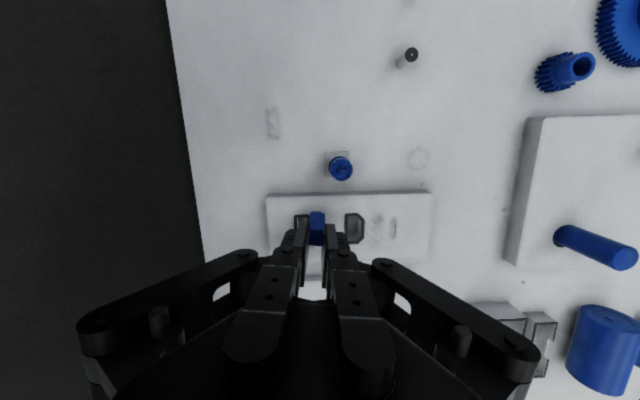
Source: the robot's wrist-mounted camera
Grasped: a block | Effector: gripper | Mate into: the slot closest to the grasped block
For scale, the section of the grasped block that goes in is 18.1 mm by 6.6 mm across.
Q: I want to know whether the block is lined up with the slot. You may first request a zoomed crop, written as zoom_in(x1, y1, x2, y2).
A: zoom_in(260, 190, 360, 290)
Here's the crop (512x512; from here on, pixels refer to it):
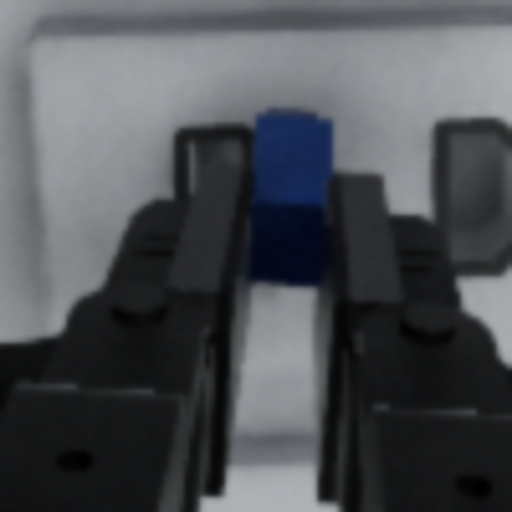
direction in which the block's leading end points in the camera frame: [-0.02, -0.20, 0.98]
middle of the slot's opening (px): (218, 207)
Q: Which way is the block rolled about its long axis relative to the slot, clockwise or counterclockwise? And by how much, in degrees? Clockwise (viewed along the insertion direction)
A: clockwise, 6 deg
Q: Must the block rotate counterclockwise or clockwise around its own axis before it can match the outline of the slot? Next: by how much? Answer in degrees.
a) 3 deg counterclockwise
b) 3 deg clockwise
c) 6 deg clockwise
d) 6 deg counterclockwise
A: d
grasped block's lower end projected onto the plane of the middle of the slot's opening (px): (287, 158)
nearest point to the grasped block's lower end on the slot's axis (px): (216, 224)
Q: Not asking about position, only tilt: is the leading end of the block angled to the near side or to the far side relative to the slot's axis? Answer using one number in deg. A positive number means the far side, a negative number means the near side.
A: 3
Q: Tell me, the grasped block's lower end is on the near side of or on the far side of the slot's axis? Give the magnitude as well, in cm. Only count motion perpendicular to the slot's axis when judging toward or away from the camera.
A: near side, 0.77 cm
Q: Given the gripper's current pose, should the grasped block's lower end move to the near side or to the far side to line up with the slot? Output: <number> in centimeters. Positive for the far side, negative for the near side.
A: 0.77
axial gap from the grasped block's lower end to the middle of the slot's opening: 0.62 cm
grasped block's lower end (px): (287, 173)
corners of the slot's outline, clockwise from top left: (187, 141), (242, 139), (248, 272), (194, 274)
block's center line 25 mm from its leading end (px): (287, 238)
